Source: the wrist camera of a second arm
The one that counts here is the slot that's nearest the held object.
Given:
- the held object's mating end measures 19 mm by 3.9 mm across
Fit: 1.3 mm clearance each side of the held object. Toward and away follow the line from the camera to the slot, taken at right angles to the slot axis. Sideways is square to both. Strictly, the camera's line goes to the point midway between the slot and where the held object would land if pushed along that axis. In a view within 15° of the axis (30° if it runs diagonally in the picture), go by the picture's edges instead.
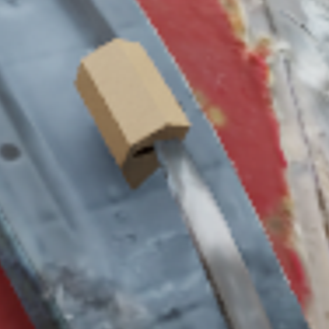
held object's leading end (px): (165, 140)
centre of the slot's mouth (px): (155, 147)
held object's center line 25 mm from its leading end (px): (190, 191)
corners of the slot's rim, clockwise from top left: (137, 149), (178, 137), (173, 145), (133, 158)
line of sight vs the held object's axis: 72 degrees
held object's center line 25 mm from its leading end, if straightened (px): (192, 189)
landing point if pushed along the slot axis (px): (164, 139)
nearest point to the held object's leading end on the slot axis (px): (156, 148)
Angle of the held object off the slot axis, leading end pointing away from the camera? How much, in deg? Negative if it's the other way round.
-4
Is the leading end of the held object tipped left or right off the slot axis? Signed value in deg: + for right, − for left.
3
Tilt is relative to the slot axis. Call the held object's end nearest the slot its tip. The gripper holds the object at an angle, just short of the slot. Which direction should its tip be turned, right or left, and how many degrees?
Left, 3 degrees
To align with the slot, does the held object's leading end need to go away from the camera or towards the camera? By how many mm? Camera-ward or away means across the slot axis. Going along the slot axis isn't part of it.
Unclear from this view: probably between 4.0 mm towards and 13.0 mm away. I'd look again from closer, or from another side.
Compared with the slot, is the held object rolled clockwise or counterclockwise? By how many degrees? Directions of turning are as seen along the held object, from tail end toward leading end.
Hard to tell from this view: probably between 29 degrees clockwise and 9 degrees counterclockwise. I'd look again from closer, or from another side.
